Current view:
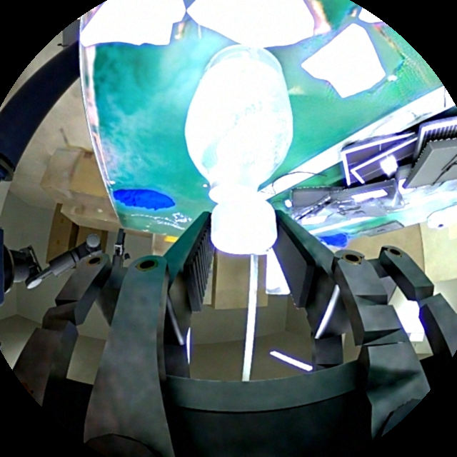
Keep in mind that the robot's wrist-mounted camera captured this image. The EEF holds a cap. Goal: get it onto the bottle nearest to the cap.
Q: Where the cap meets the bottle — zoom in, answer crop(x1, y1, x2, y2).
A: crop(190, 160, 300, 270)
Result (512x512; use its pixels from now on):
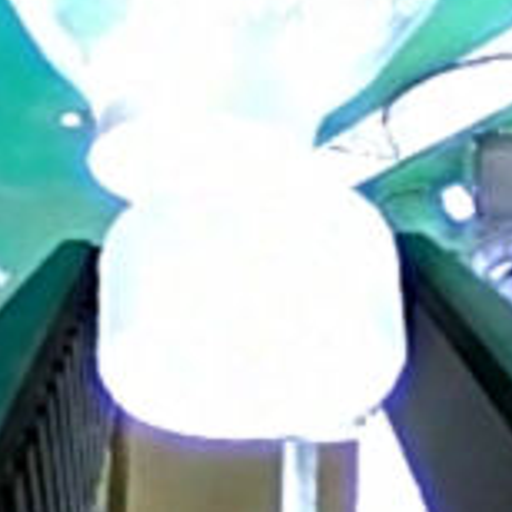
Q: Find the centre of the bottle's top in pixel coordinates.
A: [201, 169]
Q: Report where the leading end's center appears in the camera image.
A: [247, 258]
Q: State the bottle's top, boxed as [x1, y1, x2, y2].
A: [91, 115, 311, 212]
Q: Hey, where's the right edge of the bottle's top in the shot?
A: [313, 174]
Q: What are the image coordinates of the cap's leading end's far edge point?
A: [242, 327]
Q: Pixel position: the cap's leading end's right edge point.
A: [390, 258]
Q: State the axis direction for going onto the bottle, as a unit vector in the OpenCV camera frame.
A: [0.05, -0.96, 0.26]
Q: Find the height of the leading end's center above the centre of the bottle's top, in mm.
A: 14.7
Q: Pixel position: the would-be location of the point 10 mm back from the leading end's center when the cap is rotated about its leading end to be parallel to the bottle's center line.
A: [244, 338]
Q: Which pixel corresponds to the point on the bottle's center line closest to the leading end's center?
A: [196, 272]
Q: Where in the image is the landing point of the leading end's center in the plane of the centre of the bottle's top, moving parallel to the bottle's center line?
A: [250, 151]
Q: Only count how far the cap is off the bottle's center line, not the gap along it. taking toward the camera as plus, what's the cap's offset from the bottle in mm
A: +6.0 mm
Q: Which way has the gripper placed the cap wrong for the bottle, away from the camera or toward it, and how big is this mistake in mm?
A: Toward the camera, 6.0 mm.
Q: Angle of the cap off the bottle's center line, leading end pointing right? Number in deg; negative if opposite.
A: -3.3
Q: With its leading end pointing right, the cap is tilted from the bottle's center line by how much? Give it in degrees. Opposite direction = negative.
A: -3.3
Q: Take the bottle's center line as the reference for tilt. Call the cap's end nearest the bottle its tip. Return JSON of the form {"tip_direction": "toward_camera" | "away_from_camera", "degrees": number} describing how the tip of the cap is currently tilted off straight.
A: {"tip_direction": "away_from_camera", "degrees": 13.5}
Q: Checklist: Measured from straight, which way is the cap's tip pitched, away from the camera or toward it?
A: The tip is pitched 13.5° away from the camera.
